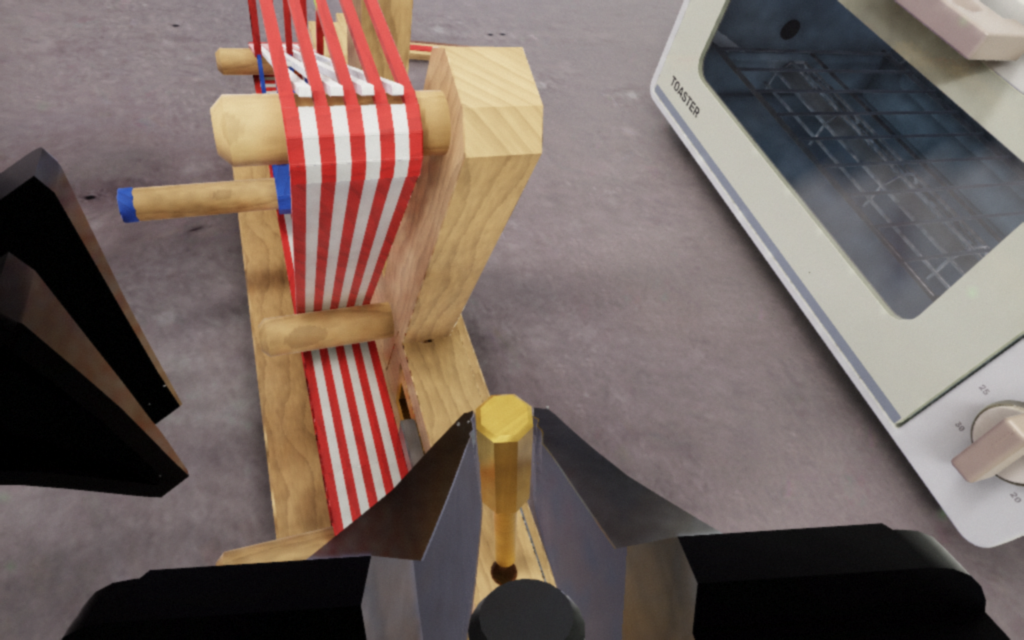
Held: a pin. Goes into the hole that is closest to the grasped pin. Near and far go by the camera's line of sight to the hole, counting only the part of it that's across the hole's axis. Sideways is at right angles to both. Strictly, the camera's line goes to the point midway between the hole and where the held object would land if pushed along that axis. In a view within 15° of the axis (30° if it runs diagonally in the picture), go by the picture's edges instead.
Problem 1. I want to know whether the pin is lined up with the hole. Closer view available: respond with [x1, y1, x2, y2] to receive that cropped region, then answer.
[460, 490, 560, 590]
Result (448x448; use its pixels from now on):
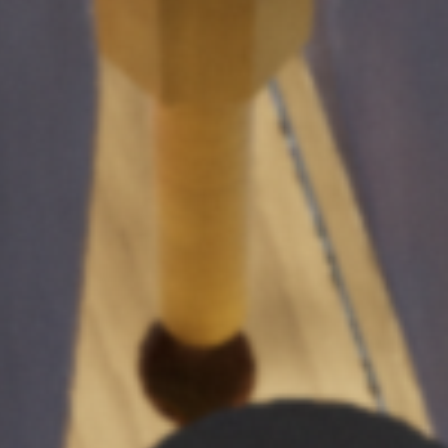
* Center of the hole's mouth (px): (197,366)
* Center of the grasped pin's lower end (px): (203,308)
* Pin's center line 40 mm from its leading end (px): (201,27)
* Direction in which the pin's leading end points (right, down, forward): [0.00, 0.67, 0.75]
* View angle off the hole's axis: 19.9°
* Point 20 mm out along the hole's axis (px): (260,264)
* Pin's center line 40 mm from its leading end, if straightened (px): (342,71)
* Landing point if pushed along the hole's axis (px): (196,320)

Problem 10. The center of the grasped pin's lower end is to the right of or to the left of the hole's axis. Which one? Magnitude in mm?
Left, 2 mm

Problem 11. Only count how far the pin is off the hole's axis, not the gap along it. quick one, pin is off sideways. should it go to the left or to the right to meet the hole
to the right

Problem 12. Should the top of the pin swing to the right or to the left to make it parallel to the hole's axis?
Right

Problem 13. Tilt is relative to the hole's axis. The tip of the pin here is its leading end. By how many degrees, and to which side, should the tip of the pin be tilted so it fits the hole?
11.1° to the left

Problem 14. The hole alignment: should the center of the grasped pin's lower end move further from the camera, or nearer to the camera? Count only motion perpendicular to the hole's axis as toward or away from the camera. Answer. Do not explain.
Nearer

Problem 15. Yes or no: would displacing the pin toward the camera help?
Yes
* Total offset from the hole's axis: 3 mm
